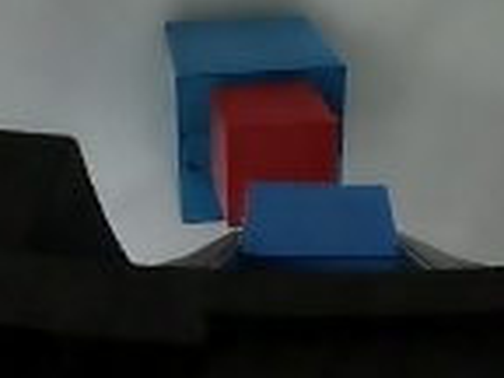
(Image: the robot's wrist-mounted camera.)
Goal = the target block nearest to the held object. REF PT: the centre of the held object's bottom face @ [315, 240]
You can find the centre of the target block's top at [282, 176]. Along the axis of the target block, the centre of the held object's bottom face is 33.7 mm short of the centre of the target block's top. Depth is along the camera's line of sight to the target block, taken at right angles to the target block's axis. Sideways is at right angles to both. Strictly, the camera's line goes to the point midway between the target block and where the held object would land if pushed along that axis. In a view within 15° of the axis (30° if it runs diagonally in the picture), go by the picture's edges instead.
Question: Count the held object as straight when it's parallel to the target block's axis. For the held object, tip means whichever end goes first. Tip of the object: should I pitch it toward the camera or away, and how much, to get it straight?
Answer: Toward, 7°
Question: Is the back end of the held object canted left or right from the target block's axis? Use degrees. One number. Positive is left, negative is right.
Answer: 13
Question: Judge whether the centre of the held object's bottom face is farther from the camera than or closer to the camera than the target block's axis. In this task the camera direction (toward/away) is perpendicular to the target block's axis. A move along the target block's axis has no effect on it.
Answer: Closer
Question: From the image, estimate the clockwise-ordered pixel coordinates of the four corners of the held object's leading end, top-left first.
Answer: [247, 180], [387, 183], [378, 293], [248, 290]
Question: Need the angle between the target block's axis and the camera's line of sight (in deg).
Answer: 31°
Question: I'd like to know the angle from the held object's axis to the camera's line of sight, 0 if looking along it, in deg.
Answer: 32°
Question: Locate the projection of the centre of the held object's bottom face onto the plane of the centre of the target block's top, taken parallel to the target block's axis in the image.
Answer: [281, 170]
